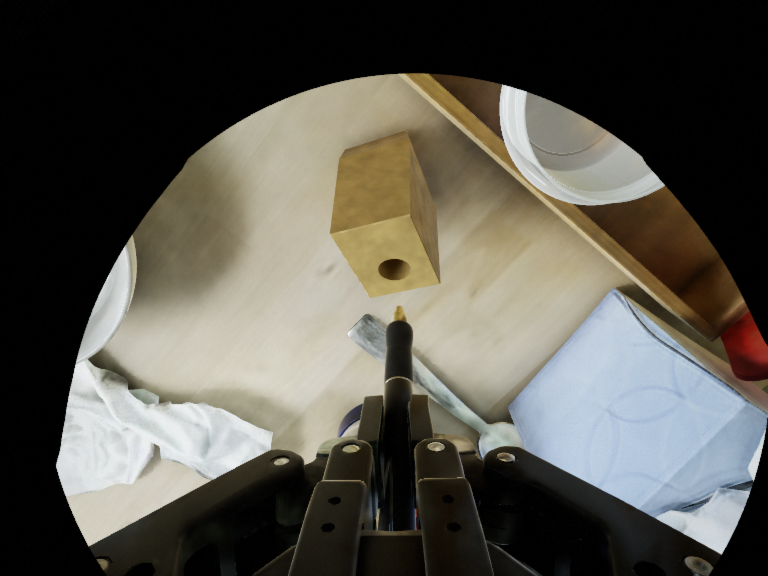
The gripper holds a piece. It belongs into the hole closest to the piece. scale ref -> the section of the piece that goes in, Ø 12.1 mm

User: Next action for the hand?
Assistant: Swing the piece's rear end 13 degrees away from the camera, pivoting on its leading end. Shift the piece 2 mm left and 2 mm toward the camera. Then push it straight in.

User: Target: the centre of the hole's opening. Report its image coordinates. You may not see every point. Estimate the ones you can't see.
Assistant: (394, 269)

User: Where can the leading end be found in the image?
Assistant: (399, 307)

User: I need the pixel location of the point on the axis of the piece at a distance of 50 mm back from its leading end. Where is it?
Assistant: (398, 393)

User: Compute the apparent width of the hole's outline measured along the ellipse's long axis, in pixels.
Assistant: 33 px

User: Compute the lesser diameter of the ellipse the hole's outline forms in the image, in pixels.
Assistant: 21 px

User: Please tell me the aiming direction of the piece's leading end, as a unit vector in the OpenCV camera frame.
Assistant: [0.03, -0.63, 0.78]

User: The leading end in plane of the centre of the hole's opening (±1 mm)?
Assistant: No

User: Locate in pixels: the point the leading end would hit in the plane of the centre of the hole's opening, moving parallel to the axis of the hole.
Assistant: (399, 272)

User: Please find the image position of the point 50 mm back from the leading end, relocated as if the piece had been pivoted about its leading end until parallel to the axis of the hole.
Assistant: (399, 409)
